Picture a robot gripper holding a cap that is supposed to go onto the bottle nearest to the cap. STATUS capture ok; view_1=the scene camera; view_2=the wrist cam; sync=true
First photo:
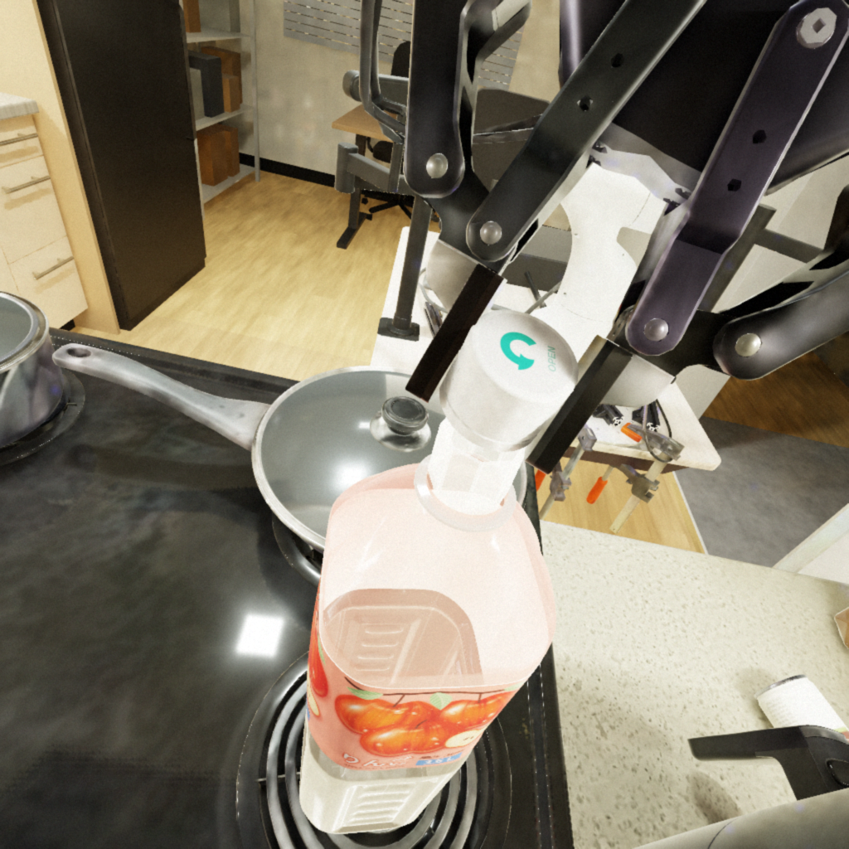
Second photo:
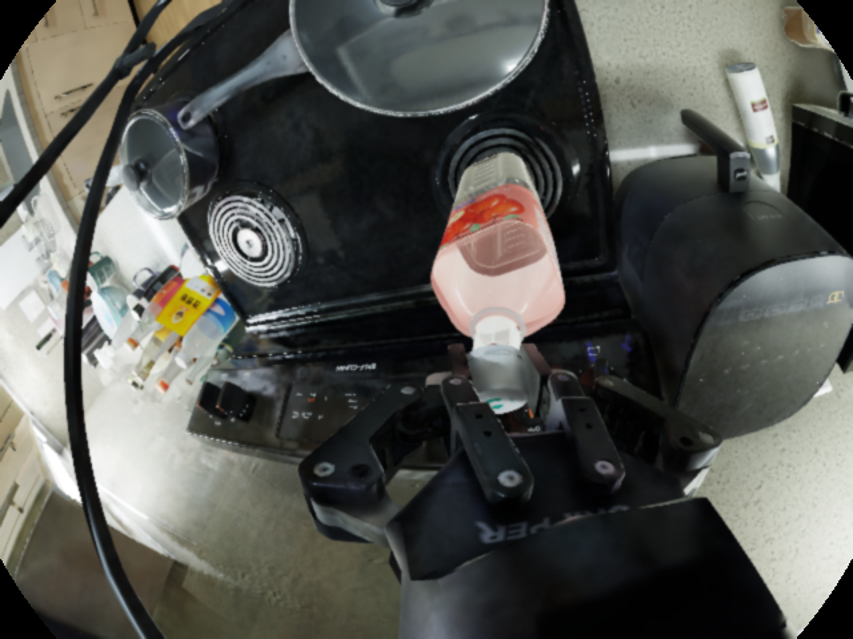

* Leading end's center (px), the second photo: (492, 361)
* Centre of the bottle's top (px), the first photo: (484, 433)
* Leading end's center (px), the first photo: (490, 404)
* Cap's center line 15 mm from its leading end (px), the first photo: (512, 371)
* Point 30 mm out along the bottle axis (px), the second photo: (492, 405)
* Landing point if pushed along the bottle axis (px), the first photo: (484, 421)
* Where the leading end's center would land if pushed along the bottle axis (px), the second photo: (493, 351)
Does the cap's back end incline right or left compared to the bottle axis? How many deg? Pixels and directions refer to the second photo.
9.8° right
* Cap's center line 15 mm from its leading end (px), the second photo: (496, 387)
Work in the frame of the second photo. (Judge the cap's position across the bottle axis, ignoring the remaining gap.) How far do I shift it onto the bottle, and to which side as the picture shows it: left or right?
1 mm to the right
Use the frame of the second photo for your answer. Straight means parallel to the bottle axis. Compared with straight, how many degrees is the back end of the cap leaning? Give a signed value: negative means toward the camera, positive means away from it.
+11.5°
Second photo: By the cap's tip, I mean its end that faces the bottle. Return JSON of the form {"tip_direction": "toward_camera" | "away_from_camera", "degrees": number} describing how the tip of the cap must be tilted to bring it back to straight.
{"tip_direction": "away_from_camera", "degrees": 11.5}
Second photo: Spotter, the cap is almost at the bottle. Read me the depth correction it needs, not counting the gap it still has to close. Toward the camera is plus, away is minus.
-5 mm
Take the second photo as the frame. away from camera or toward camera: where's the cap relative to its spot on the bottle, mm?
toward camera, 5 mm
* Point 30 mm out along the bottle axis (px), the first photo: (517, 345)
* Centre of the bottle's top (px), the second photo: (495, 359)
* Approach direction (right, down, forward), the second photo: [0.19, -0.65, 0.74]
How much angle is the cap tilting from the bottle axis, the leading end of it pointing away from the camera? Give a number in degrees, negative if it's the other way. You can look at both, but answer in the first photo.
+11.6
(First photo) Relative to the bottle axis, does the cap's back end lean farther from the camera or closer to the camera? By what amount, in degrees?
11.6° closer
